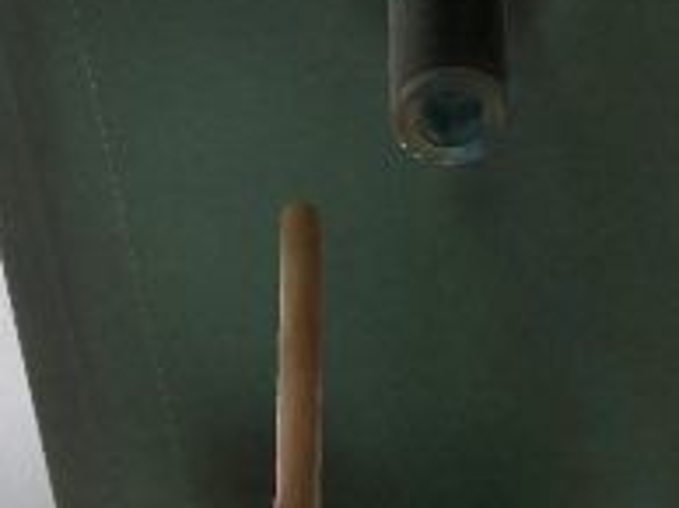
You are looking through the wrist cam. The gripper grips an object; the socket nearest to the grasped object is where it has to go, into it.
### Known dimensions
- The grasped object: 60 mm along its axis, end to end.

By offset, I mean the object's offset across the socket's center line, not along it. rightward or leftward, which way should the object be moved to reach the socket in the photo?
rightward
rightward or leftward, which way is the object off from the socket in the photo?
leftward
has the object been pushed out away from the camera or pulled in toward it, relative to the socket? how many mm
pulled in toward the camera, 1.9 mm
